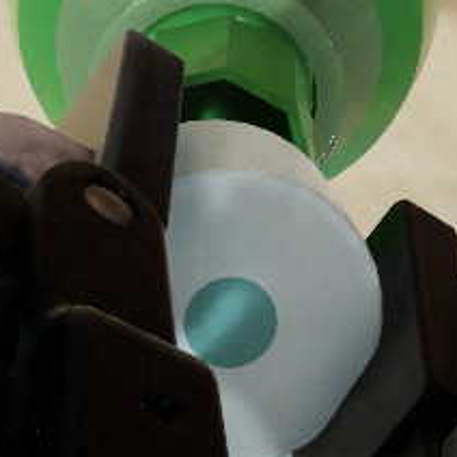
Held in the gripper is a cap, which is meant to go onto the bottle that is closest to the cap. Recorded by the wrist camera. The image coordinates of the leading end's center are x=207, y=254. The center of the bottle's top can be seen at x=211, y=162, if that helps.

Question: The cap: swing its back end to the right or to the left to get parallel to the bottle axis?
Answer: left

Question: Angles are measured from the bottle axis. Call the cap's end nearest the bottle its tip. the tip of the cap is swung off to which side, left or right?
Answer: left

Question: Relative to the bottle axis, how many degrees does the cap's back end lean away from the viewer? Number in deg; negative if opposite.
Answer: -11

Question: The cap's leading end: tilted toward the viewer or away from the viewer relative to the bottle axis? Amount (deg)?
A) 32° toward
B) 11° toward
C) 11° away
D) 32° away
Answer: C

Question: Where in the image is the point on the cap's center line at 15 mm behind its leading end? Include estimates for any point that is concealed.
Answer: x=223, y=302

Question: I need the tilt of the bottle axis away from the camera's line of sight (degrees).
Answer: 26

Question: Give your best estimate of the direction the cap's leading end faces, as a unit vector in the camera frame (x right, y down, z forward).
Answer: [-0.12, -0.13, 0.98]

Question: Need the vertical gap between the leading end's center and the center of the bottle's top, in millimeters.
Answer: 22.7

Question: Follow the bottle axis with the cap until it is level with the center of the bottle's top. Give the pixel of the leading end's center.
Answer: x=213, y=159

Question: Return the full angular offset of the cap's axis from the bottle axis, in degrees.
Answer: 13
